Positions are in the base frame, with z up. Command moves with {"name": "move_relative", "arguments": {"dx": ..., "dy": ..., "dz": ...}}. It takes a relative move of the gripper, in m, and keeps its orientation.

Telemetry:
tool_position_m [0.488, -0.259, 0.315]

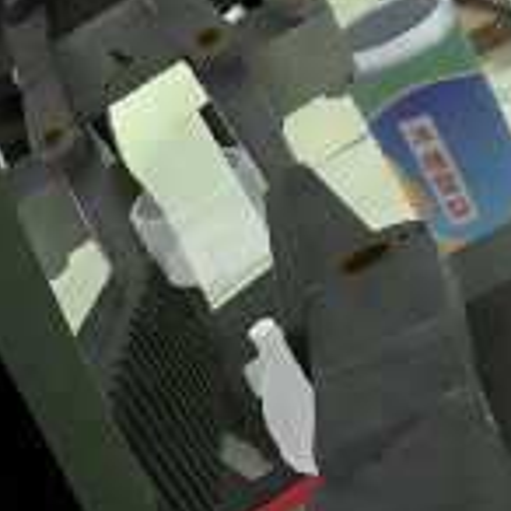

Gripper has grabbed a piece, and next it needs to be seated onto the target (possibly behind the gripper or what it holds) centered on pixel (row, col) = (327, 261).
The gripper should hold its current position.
{"name": "move_relative", "arguments": {"dx": 0.000, "dy": 0.000, "dz": 0.000}}

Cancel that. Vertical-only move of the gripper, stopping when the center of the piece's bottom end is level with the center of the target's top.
{"name": "move_relative", "arguments": {"dx": 0.000, "dy": 0.000, "dz": -0.013}}
